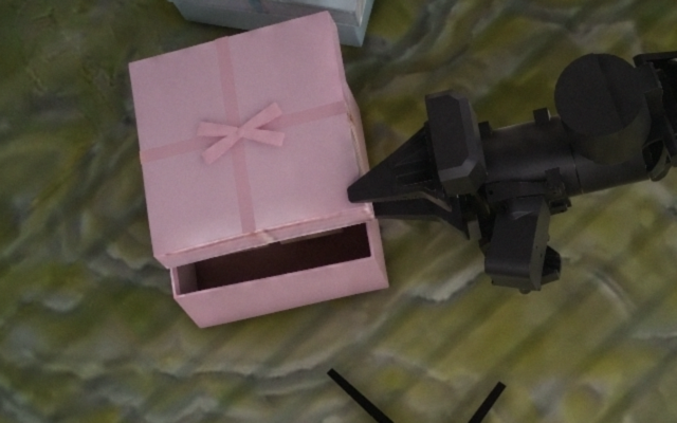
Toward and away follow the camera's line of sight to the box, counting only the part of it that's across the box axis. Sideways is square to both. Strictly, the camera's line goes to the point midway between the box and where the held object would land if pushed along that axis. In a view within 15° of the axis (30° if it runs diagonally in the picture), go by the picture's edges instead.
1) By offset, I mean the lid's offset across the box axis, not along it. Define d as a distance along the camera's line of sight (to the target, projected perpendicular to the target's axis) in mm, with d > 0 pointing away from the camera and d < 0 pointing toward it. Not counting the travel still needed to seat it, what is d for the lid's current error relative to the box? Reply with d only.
22.1
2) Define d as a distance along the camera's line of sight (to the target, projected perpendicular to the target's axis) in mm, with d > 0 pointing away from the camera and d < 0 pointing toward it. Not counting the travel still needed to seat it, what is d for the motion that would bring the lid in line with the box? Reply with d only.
-22.1
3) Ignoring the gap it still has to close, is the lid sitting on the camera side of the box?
No
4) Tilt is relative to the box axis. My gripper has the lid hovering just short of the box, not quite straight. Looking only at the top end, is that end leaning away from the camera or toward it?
Away from the camera.
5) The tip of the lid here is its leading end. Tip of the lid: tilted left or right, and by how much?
Right by 3°
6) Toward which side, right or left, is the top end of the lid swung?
left
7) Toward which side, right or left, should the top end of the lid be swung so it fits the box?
right
